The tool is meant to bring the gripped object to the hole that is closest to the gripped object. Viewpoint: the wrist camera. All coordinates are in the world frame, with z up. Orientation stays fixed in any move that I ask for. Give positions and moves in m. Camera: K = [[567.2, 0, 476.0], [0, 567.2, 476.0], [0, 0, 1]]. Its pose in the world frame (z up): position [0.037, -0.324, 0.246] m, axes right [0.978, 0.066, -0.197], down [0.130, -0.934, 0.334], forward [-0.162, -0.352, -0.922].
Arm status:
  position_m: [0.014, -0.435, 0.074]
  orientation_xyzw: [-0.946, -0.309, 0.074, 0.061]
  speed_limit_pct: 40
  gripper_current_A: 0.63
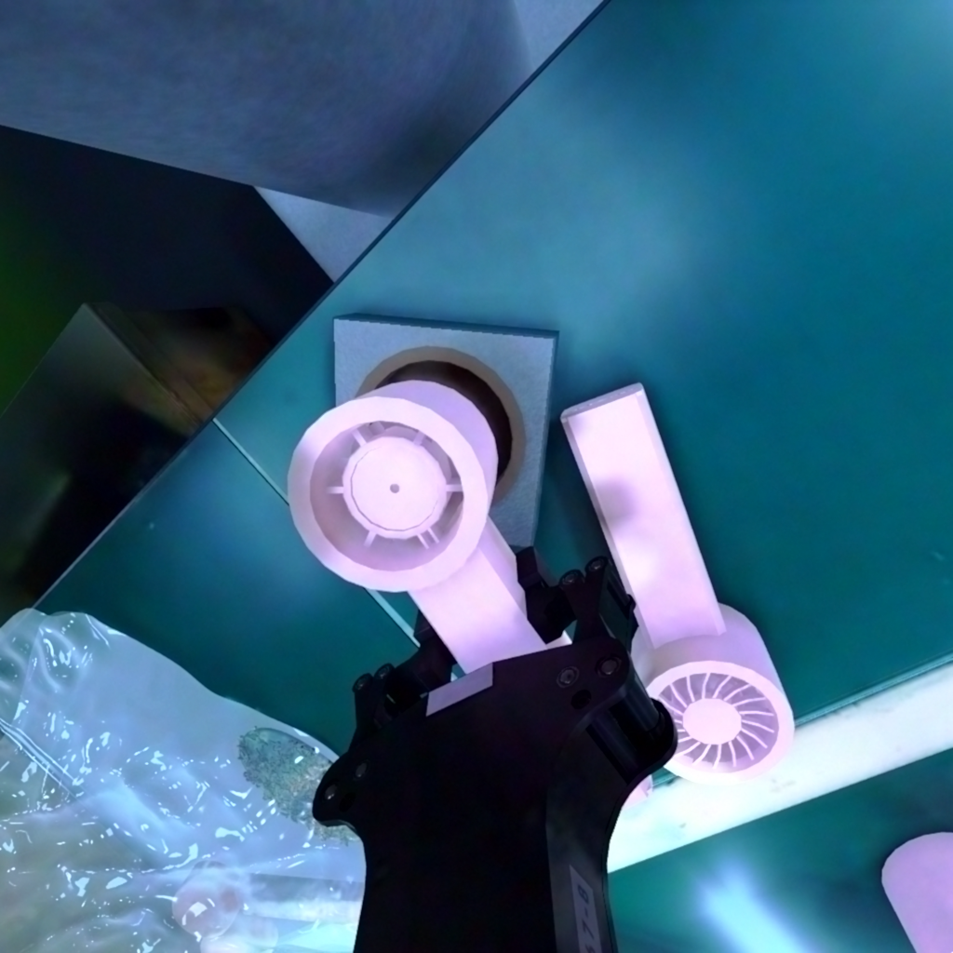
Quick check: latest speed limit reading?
40%
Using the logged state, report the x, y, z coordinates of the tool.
[0.014, -0.435, 0.074]
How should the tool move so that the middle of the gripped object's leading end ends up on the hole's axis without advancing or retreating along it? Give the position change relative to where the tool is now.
[-0.001, 0.001, 0.000]
